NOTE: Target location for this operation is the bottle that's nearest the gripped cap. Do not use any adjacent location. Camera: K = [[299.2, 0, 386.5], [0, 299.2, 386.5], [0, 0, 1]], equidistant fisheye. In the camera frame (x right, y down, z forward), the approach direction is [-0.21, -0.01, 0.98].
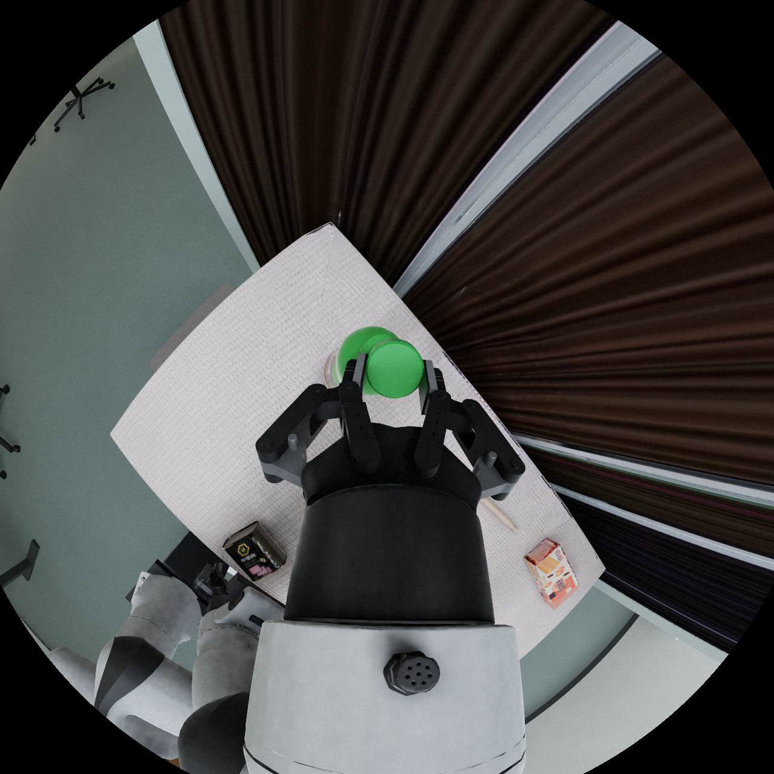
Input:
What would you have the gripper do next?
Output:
Swing the gripped cap's back end 11 degrees right and 16 degrees toward the top of the picture, pivoting on its leading end. Move the gripped cap 6.2 mm left and 8.3 mm toward the top of the picture. Then guide it straight on.
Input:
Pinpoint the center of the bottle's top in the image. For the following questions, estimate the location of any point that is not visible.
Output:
[383, 355]
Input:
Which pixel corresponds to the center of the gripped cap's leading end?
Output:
[394, 365]
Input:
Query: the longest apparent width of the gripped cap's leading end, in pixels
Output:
55
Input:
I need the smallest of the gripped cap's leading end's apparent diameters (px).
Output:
53
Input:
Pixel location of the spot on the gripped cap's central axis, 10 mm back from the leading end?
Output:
[394, 368]
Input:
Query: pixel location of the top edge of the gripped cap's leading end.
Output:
[394, 338]
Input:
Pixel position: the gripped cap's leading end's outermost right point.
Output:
[421, 367]
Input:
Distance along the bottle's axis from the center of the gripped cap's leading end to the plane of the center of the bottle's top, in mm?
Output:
Unclear when looking along the axis: probably 4 to 27 mm. A side view would settle it.
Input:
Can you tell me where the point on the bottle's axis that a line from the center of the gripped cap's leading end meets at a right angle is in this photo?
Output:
[385, 354]
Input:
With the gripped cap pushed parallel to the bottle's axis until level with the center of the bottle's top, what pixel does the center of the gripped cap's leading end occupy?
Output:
[391, 366]
